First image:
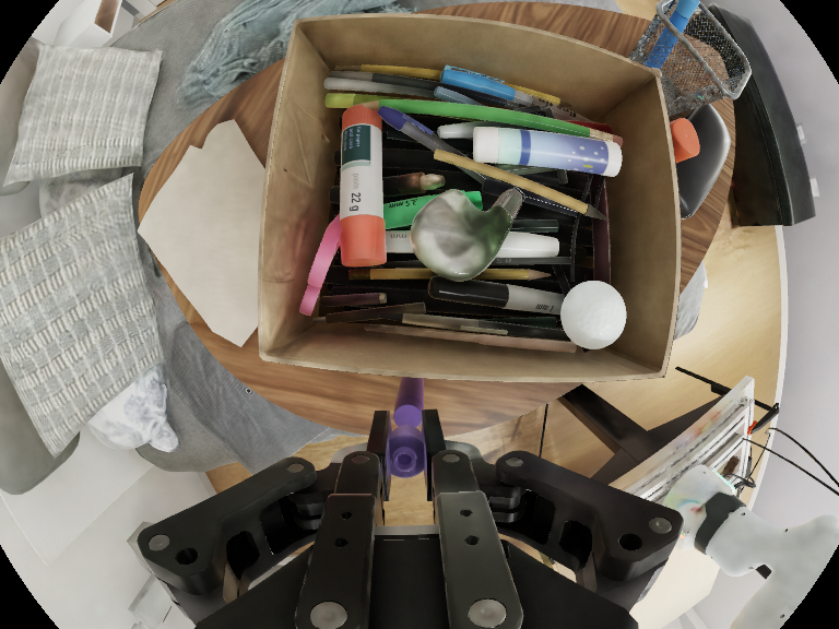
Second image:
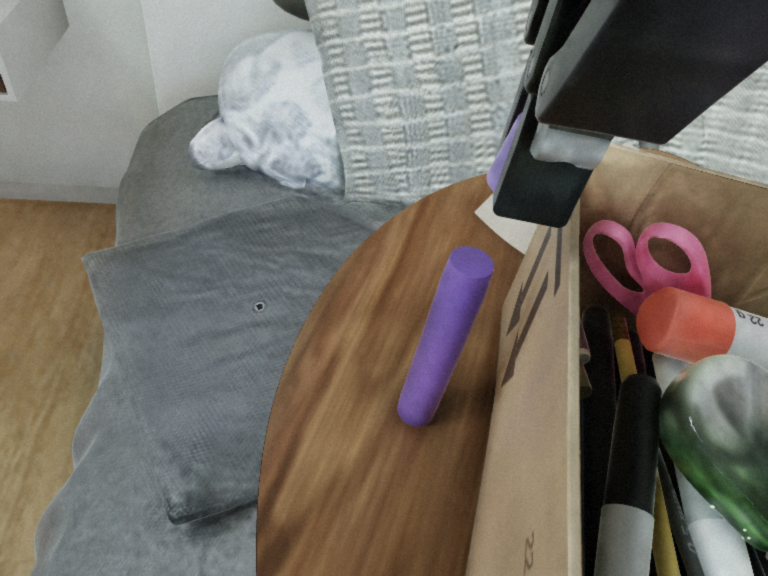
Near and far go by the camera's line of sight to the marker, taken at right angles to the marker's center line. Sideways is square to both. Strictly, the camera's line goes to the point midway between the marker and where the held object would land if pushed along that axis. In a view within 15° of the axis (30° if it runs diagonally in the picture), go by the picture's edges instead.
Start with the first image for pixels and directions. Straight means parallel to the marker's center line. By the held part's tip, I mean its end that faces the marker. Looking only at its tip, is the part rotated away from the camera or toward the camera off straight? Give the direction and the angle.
Away from the camera, 11°
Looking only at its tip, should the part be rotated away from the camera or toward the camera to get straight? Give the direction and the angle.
Toward the camera, 11°
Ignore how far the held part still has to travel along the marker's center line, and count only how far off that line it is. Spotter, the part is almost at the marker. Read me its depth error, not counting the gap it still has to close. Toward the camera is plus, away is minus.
+2 mm
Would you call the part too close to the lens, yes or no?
Yes
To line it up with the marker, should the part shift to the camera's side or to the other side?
the other side
